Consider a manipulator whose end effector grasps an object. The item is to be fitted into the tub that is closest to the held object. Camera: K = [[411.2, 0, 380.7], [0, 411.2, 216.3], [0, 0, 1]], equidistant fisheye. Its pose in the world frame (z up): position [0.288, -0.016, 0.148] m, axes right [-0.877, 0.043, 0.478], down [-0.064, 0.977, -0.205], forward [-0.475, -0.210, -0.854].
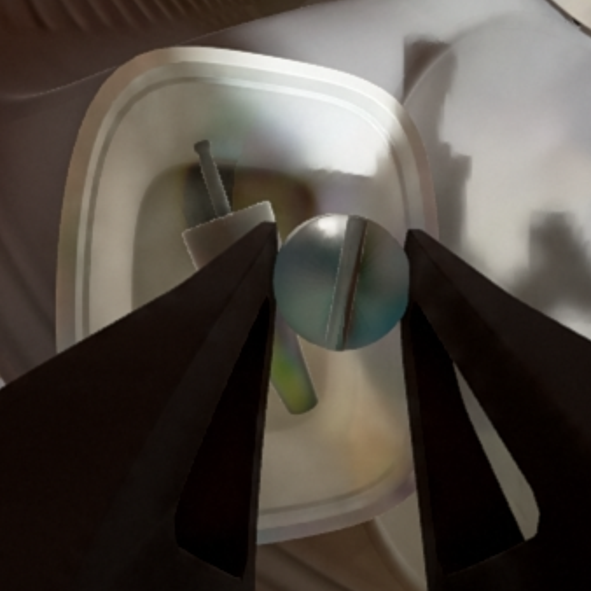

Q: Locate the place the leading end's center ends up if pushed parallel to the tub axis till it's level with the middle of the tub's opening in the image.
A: (327, 280)

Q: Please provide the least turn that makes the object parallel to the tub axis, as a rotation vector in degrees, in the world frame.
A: [9, -16, 0]

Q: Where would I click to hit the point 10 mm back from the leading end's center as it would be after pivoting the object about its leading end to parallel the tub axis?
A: (358, 274)

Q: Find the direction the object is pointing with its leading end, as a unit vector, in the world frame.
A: [-0.28, -0.16, -0.95]

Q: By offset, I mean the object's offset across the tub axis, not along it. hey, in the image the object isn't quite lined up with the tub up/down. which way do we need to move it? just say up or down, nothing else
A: down

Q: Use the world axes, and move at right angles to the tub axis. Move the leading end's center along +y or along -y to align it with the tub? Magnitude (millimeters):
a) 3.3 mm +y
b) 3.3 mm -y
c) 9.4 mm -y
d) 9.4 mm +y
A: a

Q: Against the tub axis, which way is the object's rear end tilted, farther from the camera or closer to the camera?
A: closer

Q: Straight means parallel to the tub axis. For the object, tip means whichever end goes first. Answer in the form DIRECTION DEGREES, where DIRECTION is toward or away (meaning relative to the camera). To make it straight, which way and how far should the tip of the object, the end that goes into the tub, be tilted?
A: toward 18

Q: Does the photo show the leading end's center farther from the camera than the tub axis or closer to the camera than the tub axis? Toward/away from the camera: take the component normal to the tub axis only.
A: farther

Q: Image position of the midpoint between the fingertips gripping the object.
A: (340, 250)

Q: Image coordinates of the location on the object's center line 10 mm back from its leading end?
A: (343, 283)

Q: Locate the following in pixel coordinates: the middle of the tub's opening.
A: (268, 295)

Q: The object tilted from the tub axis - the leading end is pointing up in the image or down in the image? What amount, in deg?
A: 7° up
